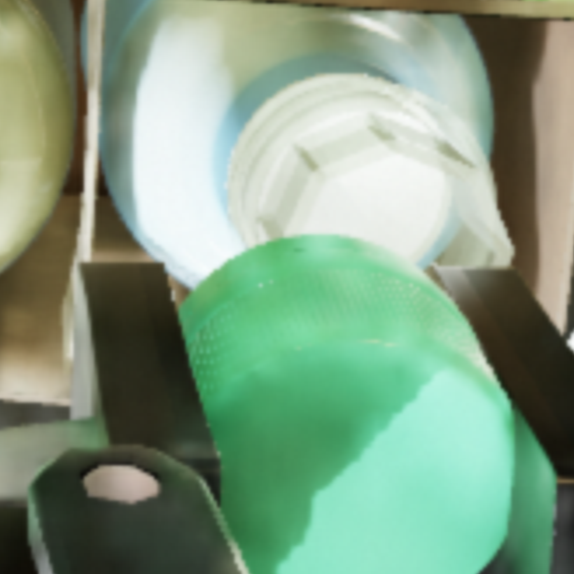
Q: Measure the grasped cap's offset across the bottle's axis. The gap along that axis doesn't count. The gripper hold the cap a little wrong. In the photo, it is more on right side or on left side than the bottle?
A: Left side
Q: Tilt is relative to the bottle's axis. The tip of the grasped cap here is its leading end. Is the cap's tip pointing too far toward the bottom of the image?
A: No
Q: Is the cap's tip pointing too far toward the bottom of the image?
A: No
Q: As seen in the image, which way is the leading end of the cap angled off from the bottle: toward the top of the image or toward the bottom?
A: top
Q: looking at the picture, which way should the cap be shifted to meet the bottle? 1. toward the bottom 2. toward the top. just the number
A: 2
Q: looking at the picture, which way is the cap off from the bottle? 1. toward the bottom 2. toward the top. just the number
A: 1
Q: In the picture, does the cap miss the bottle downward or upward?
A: It misses downward in the picture.
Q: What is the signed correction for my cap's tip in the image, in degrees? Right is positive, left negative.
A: 3°
